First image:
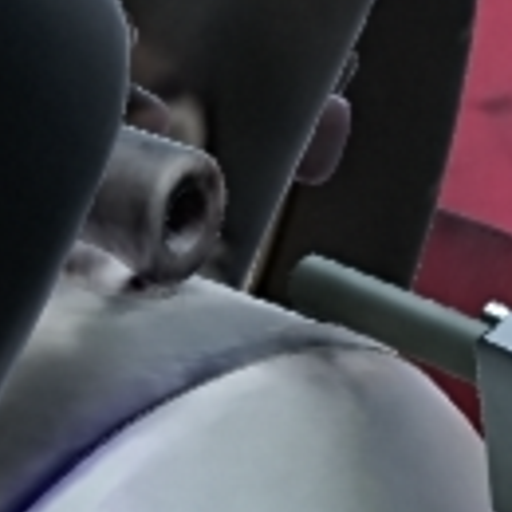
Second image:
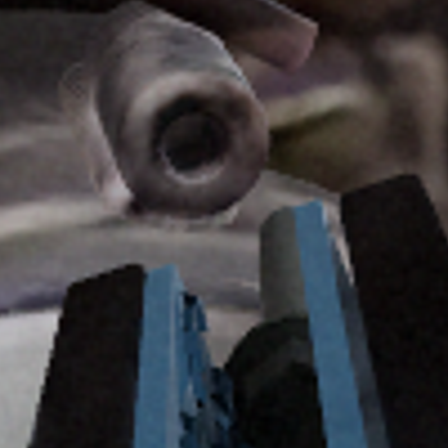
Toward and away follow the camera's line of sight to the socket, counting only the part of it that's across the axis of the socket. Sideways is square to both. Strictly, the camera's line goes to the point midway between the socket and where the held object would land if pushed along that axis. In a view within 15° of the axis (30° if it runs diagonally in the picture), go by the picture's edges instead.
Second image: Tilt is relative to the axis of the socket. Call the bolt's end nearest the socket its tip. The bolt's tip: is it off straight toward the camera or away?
Away, by 8°.
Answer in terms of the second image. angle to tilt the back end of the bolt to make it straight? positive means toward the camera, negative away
-8°
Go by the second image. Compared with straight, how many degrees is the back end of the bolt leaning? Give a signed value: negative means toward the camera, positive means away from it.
-8°
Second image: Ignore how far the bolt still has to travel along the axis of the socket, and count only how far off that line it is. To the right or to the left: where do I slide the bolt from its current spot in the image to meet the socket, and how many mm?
To the left, 4.4 mm
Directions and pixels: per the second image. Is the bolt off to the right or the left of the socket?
It's off to the right.
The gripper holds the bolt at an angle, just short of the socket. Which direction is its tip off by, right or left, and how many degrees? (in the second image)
Right, 8 degrees
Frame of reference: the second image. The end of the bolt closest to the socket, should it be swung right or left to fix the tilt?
It should be swung left.
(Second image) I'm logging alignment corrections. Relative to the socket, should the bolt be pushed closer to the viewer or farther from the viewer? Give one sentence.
It should be pushed closer to the viewer.
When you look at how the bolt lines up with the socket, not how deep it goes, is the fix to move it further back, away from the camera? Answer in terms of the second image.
No
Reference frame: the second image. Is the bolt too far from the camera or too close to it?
Too far from the camera, by 7.3 mm.
